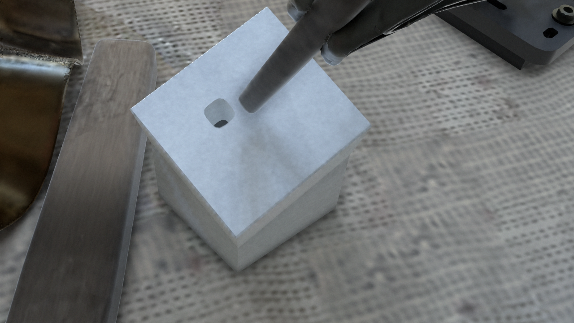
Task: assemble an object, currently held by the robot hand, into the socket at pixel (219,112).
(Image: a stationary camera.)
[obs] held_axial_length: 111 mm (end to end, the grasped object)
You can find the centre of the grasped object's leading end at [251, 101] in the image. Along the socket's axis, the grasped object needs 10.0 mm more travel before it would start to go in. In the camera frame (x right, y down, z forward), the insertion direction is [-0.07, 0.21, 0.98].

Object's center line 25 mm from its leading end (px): [270, 79]
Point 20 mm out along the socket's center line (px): [216, 93]
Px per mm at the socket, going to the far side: 3.0
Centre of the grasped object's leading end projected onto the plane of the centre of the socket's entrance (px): [250, 110]
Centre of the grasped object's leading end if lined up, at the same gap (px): [217, 103]
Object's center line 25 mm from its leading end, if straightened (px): [251, 72]

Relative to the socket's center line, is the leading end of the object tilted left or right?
Left

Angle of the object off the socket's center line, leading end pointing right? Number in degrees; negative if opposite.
-11

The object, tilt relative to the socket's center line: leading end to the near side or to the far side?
Far side

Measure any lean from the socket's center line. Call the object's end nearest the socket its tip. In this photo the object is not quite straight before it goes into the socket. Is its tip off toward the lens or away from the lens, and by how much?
Away from the lens, 5°

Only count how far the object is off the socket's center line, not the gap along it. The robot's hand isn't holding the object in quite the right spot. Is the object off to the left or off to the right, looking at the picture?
It's off to the right.

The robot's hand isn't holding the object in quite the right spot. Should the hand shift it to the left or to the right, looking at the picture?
It should shift it to the left.
